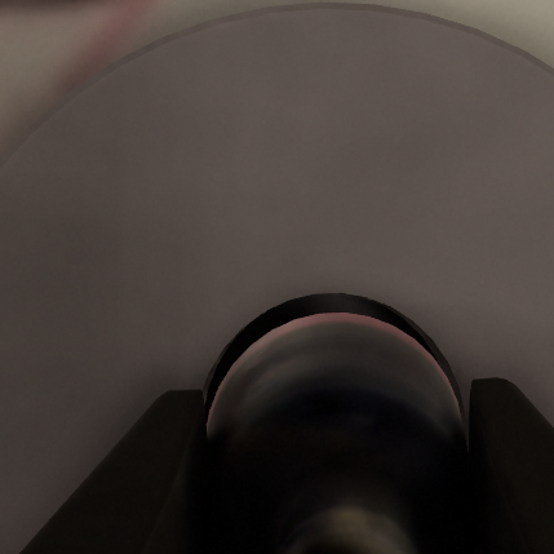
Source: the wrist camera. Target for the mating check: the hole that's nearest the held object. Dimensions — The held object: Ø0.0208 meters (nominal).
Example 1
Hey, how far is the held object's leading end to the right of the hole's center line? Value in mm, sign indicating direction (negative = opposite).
0.3
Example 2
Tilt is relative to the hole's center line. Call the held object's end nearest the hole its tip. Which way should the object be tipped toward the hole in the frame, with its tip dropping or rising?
dropping
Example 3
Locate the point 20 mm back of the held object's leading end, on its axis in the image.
(341, 532)
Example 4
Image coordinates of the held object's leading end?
(334, 442)
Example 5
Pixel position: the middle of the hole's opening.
(330, 434)
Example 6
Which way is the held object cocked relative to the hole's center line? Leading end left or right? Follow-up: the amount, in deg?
left, 0.3 degrees
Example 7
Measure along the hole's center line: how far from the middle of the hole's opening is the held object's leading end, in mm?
Can't tell exactly from nearly end-on: about 0 to 7 mm. A side view would help.
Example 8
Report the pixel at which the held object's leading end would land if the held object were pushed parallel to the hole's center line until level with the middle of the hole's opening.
(333, 438)
